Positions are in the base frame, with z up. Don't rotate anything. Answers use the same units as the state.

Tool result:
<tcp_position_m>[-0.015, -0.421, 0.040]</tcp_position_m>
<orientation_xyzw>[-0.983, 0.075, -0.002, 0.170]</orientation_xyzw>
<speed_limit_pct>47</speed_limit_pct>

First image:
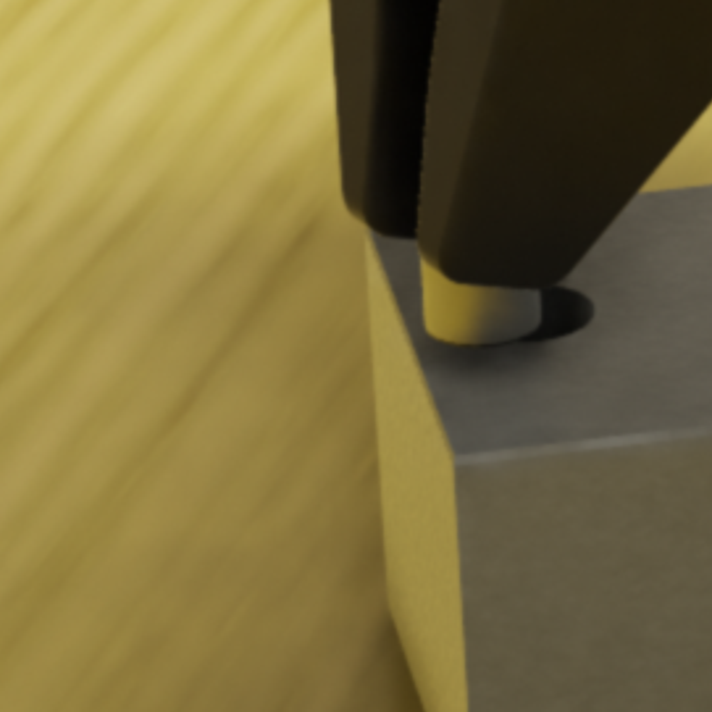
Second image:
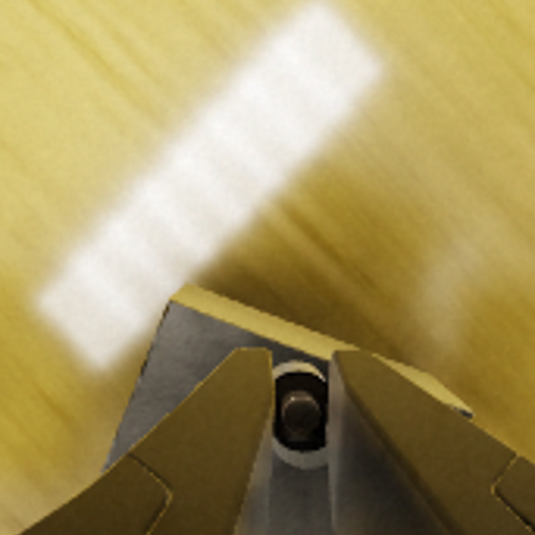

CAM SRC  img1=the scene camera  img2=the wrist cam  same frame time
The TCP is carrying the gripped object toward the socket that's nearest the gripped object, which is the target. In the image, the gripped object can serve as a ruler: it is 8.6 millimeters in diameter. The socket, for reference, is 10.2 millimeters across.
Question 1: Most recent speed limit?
47%
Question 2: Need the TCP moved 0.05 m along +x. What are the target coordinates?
[0.035, -0.421, 0.040]
